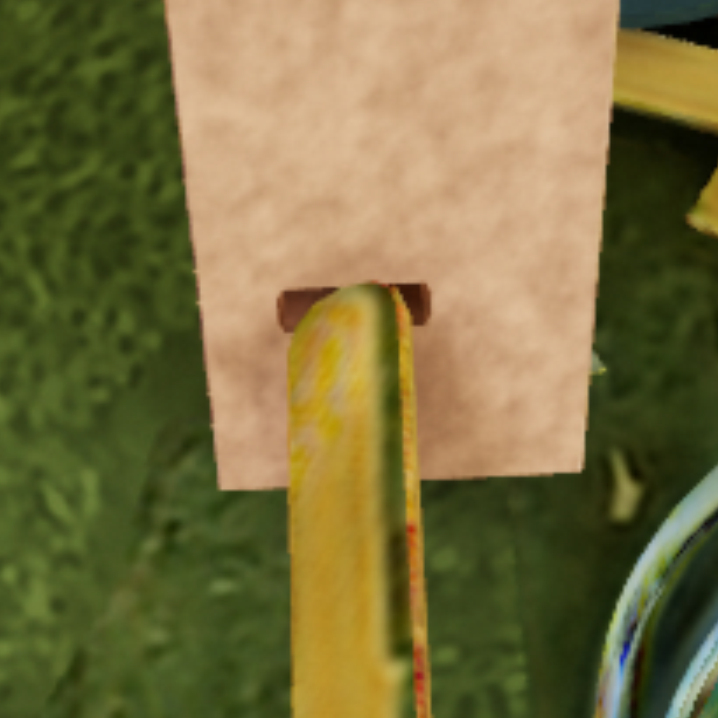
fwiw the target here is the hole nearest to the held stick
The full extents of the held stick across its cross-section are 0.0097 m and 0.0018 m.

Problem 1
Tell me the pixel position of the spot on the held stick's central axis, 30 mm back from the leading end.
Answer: (358, 635)

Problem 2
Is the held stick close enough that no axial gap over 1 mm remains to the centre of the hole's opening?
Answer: yes

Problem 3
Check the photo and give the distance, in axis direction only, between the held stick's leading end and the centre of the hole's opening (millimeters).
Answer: 0 mm

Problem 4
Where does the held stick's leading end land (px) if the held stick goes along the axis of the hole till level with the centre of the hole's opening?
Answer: (346, 289)

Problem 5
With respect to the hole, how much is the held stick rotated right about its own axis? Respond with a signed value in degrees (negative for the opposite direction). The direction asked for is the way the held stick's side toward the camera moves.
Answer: -27

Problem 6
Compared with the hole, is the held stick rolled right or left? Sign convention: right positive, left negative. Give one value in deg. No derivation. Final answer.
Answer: -27

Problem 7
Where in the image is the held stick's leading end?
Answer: (346, 291)

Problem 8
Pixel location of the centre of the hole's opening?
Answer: (354, 307)

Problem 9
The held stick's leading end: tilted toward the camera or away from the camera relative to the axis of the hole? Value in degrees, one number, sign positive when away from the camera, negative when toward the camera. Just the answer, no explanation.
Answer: -13

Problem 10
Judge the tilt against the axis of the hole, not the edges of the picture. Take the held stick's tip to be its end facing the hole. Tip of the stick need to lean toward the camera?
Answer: No

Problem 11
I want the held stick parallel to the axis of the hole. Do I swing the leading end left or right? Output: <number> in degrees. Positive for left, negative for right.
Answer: 1

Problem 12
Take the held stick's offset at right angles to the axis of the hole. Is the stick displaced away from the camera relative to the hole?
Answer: No

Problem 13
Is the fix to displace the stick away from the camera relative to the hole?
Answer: Yes

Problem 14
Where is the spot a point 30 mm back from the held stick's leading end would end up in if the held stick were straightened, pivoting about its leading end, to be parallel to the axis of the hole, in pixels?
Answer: (364, 561)
